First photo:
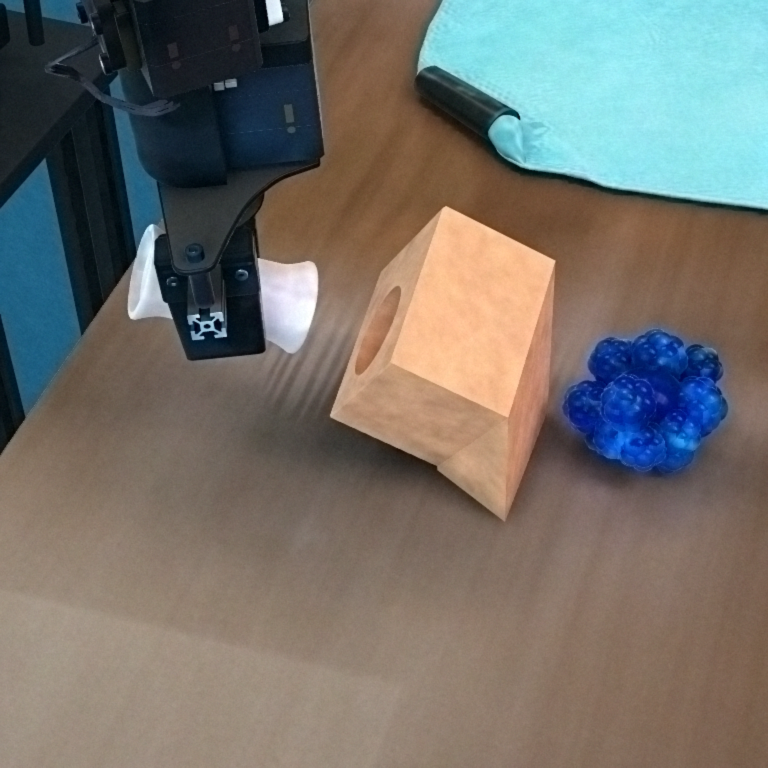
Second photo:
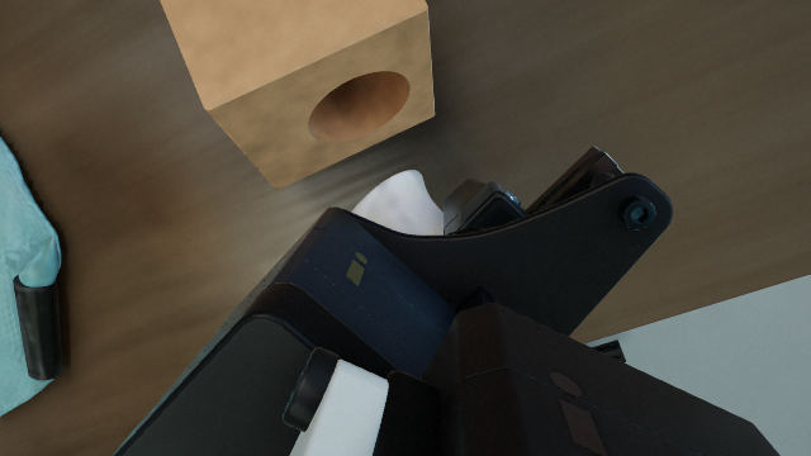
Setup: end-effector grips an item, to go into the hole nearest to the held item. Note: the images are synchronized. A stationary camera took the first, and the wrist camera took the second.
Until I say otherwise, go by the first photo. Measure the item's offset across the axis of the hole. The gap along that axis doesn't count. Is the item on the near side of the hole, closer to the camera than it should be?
No
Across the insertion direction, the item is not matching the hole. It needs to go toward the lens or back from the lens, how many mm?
Toward the lens, 19.6 mm.
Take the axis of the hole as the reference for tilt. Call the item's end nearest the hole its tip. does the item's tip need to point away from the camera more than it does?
no
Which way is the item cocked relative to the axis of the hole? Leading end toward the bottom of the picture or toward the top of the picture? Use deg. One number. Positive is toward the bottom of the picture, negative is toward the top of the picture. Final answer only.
-12.1
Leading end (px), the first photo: (302, 307)
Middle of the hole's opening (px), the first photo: (377, 330)
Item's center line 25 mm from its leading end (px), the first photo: (226, 290)
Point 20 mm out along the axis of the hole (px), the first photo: (319, 302)
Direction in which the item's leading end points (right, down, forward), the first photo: [0.93, 0.20, 0.32]
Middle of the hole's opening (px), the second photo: (360, 109)
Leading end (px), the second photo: (381, 205)
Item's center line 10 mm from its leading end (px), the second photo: (402, 229)
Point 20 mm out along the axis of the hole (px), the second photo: (391, 170)
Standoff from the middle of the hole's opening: 20.8 mm
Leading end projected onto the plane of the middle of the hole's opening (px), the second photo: (353, 147)
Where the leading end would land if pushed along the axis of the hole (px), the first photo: (361, 335)
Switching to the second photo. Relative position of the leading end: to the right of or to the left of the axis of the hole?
Left
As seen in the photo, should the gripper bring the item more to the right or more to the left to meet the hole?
It should bring it more to the right.
